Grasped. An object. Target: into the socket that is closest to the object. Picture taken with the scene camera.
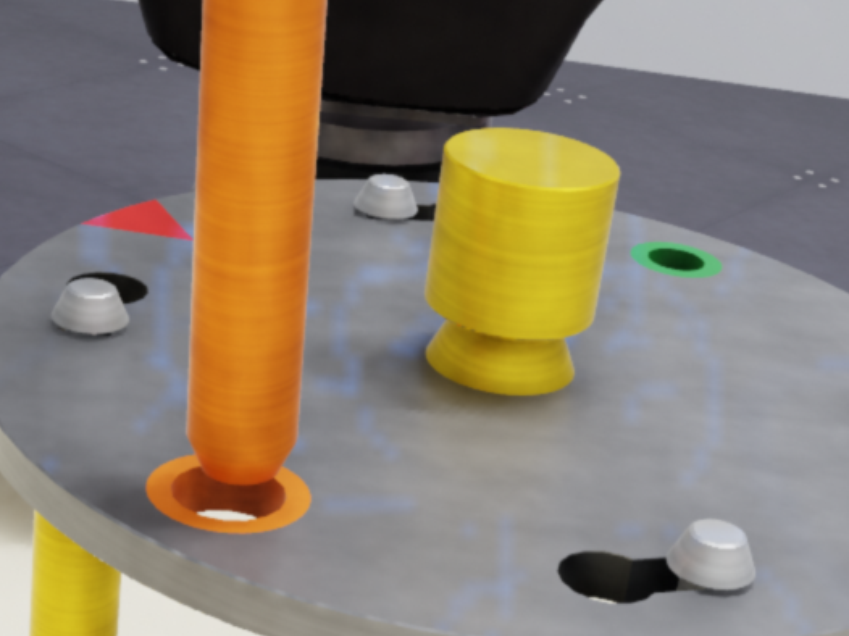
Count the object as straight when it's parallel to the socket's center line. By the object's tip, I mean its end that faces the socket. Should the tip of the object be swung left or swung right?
It should be swung left.
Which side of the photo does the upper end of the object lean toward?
The left.
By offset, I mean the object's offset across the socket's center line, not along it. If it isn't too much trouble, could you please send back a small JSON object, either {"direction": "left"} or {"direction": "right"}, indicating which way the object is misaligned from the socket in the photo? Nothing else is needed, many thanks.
{"direction": "right"}
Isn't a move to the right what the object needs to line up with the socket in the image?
No
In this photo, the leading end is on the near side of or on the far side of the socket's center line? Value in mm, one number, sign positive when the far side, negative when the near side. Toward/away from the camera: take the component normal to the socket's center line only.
0
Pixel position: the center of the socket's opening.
[229, 491]
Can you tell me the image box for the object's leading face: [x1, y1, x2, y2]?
[195, 445, 285, 487]
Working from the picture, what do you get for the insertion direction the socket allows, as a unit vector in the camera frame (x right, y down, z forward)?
[-0.13, 0.88, 0.45]
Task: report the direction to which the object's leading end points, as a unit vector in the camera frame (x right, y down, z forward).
[-0.09, 0.89, 0.46]
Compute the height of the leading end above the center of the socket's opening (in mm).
3
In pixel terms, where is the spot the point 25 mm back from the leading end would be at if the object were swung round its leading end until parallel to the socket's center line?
[260, 253]
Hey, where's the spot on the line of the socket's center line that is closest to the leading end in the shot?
[231, 465]
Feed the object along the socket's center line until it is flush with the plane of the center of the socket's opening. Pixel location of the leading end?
[237, 492]
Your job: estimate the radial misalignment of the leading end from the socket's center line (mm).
1
